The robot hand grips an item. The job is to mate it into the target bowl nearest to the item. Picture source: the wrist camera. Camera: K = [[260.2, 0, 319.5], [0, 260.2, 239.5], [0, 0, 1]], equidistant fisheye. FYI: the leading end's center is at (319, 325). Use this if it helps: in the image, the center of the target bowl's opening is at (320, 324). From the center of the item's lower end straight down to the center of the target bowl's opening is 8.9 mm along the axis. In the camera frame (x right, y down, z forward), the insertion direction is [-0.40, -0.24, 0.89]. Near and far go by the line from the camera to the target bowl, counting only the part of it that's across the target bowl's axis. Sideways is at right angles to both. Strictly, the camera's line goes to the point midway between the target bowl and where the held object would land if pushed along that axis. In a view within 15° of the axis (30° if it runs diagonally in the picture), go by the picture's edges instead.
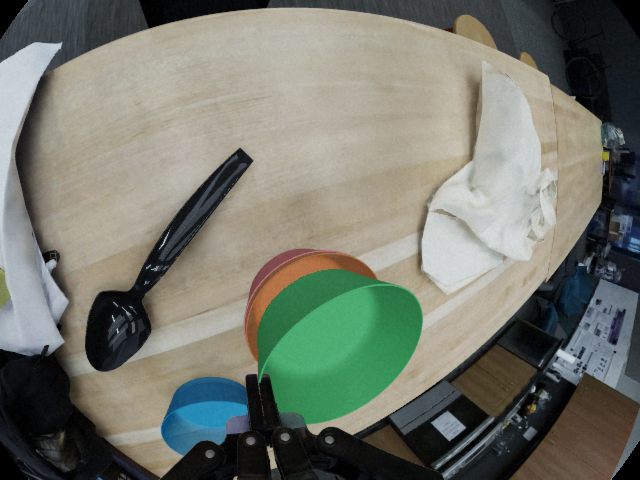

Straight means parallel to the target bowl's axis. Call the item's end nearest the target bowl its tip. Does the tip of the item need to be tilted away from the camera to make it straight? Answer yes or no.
yes

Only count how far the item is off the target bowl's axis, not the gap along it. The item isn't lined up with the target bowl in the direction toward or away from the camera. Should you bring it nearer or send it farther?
Farther

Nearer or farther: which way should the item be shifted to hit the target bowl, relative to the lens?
Farther

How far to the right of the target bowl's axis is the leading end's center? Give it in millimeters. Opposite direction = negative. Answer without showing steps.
-2

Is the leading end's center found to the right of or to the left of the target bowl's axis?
left

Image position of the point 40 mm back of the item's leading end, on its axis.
(346, 360)

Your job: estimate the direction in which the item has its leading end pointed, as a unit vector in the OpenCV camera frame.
[-0.44, -0.32, 0.84]

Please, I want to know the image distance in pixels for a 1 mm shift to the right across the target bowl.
1.2

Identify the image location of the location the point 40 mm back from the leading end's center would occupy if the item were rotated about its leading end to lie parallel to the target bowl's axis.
(343, 357)

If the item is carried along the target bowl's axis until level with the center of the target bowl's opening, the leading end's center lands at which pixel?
(314, 320)
